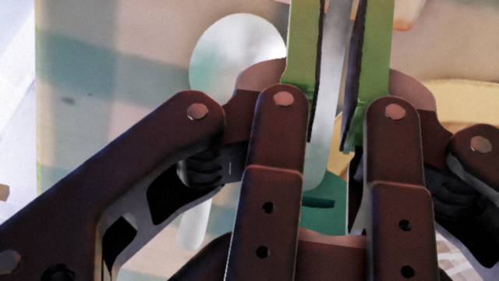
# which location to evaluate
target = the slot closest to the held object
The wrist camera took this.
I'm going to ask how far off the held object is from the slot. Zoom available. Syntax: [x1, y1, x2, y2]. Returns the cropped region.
[230, 90, 390, 250]
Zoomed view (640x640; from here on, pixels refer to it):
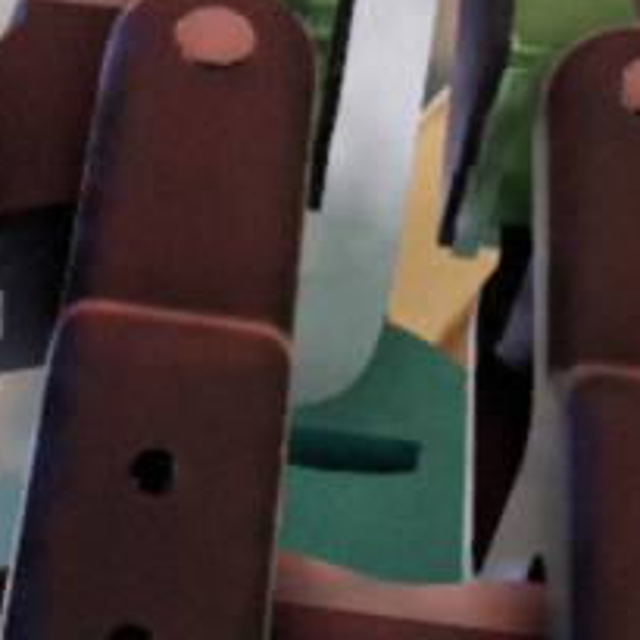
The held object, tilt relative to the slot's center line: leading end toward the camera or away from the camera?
away
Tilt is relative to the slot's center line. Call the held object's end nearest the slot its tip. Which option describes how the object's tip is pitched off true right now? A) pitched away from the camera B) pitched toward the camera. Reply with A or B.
A
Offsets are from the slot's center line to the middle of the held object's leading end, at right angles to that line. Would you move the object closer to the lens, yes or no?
Yes
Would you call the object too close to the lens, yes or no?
No
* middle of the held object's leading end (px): [283, 400]
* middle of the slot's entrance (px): [324, 450]
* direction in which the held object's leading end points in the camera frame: [-0.05, 0.63, 0.77]
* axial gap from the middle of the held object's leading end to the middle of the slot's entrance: 1.1 mm
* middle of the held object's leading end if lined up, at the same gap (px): [325, 443]
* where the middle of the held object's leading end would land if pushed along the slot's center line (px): [281, 407]
